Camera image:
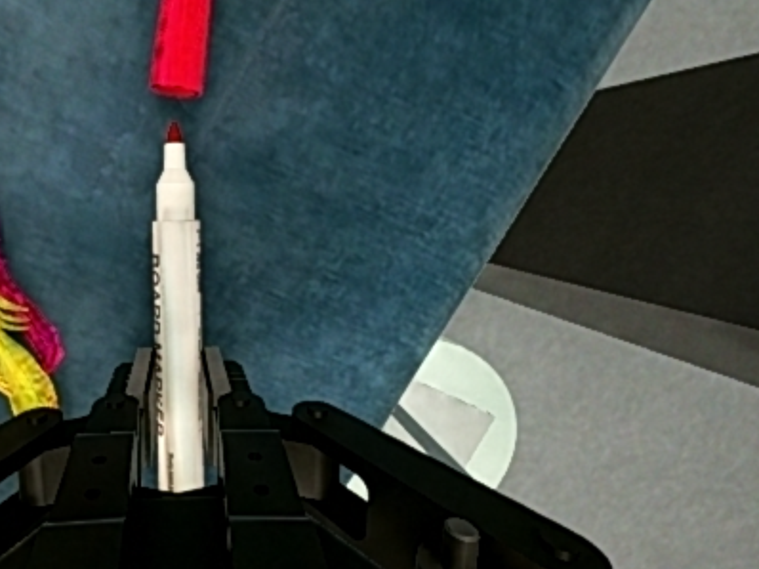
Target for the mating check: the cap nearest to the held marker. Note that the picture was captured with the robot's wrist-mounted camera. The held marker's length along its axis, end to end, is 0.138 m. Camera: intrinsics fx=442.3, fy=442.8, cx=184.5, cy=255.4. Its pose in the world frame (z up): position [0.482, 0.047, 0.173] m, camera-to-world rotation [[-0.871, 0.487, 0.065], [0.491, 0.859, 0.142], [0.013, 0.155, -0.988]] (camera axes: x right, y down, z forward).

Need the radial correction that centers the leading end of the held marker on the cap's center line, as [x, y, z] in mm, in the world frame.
[0.5, -0.3, -1.7]
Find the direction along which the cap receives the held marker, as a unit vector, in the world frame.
[-0.60, -0.80, 0.00]
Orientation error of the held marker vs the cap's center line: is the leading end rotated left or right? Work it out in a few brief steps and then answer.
Leading end at [173, 122]
50 mm back along its center line: [177, 274]
If it were straight, that would be at [156, 271]
The difference has a component of 20.5 px right
At about 2.94 px/mm, that's 20.5 / 2.94 = 7.0 mm
Its back end leans asin(7.0 / 50) = 8° that way, so its leading end points left
Final answer: Left
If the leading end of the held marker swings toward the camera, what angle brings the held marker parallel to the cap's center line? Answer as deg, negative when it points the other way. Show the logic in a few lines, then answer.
If it were straight, the held marker would be seen about 82° from end-on
It's seen about 78° from end-on
Its back end leans 82 - 78 = 4° toward the camera, so its leading end points away from the camera
Final answer: 4
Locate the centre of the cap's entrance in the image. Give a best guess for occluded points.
[175, 91]
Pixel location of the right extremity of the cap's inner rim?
[195, 94]
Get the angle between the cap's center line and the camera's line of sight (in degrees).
79°
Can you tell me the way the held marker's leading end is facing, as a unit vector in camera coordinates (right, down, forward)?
[-0.02, -1.00, -0.09]
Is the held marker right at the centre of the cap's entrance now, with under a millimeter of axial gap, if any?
No
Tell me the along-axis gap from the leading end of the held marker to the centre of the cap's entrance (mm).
10.0 mm
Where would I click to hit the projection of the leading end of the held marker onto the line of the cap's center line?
[172, 122]
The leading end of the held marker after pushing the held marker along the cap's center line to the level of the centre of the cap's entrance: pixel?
[177, 90]
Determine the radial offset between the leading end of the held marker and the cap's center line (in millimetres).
1.8 mm
